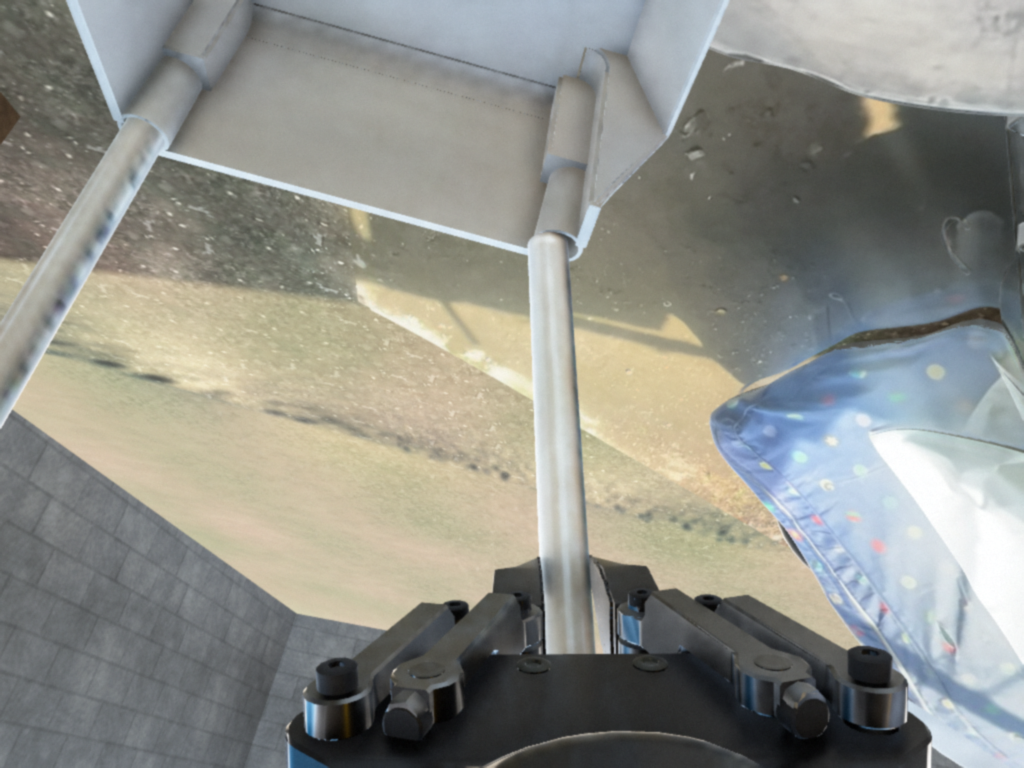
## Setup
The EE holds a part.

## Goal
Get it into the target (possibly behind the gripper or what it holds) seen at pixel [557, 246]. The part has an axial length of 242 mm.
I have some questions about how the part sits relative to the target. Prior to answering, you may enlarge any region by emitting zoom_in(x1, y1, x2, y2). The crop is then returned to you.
zoom_in(420, 180, 600, 360)
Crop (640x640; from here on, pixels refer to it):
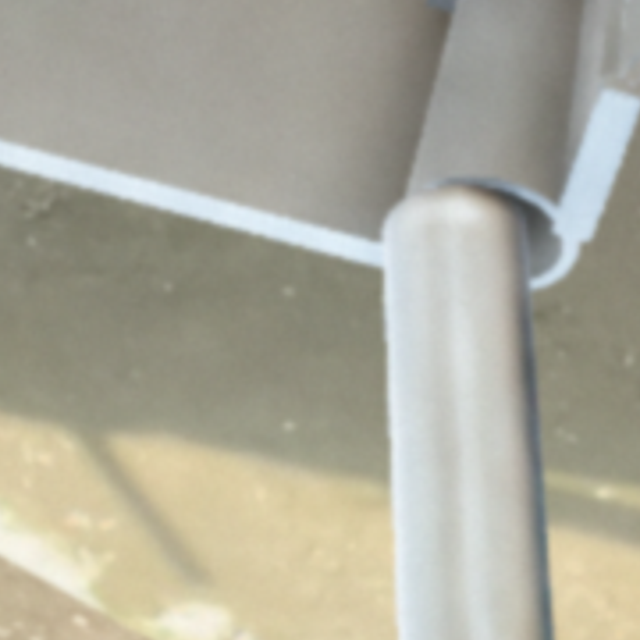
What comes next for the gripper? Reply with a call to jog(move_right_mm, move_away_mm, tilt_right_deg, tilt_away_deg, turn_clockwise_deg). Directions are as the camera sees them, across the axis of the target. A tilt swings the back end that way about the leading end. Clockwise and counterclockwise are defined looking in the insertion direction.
jog(3.6, 5.0, -13, 1, 0)
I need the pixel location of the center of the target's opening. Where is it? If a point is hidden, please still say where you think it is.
(489, 236)
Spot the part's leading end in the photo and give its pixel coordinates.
(454, 227)
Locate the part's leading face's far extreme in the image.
(444, 272)
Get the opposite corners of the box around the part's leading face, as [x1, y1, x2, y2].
[382, 181, 526, 272]
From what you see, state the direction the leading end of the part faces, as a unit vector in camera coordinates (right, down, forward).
[-0.02, -0.88, 0.48]
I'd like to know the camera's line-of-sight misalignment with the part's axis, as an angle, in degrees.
52°
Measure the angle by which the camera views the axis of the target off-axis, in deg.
52°
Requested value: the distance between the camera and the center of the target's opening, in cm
29.6 cm
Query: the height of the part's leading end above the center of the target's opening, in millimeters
3.9 mm
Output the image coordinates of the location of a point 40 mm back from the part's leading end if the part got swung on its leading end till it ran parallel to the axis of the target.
(371, 562)
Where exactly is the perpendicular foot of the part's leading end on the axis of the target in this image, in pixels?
(481, 266)
